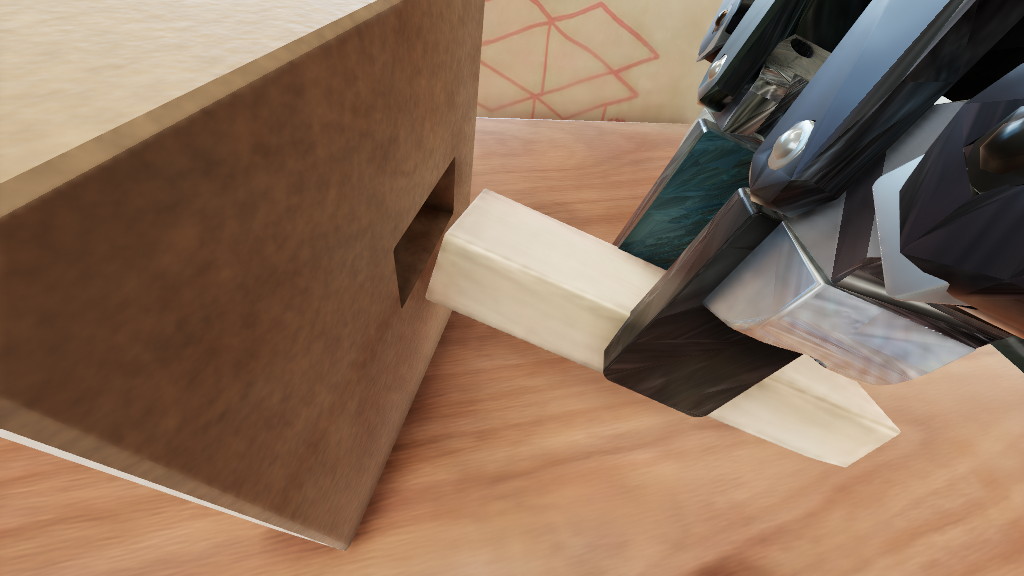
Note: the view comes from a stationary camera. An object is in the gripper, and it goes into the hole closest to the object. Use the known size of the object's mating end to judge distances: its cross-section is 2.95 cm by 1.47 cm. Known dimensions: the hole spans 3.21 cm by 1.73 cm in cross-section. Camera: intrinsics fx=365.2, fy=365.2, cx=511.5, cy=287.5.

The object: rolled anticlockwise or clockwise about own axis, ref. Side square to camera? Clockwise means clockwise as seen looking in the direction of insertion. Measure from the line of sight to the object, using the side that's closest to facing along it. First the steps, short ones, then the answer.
Across its leading end, its midline runs from (447, 264) to (467, 206)
Square to the camera, that would run from (444, 268) to (470, 204)
So it's rolled about 28° anticlockwise
=> Anticlockwise
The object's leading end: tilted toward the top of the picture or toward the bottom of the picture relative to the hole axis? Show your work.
Leading end at (457, 236)
50 mm back along its center line: (667, 326)
If it were straight, that would be at (687, 300)
The difference has a component of 31.0 px toward the bottom of the picture
At about 4.67 px/mm, that's 31.0 / 4.67 = 6.6 mm
Its back end leans asin(6.6 / 50) = 8° that way, so its leading end points toward the top of the picture
=> Up
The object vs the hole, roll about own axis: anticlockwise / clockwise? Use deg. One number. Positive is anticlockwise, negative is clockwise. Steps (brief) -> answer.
Across its leading end, its midline runs from (447, 264) to (467, 206)
Matched to the hole, that would run from (451, 258) to (463, 211)
So it's rolled about 18° clockwise
=> -18
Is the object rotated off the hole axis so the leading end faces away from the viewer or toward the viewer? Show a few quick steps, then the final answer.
If it were straight, the object would be seen about 78° from end-on
It's seen about 82° from end-on
Its back end leans 82 - 78 = 4° away from the viewer, so its leading end points toward the viewer
=> Toward
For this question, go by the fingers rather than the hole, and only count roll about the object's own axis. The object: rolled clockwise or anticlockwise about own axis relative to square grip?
Clockwise
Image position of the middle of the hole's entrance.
(429, 228)
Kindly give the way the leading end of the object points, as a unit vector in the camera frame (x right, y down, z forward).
[-0.92, -0.39, -0.06]
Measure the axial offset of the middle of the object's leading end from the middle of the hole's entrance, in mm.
6.2
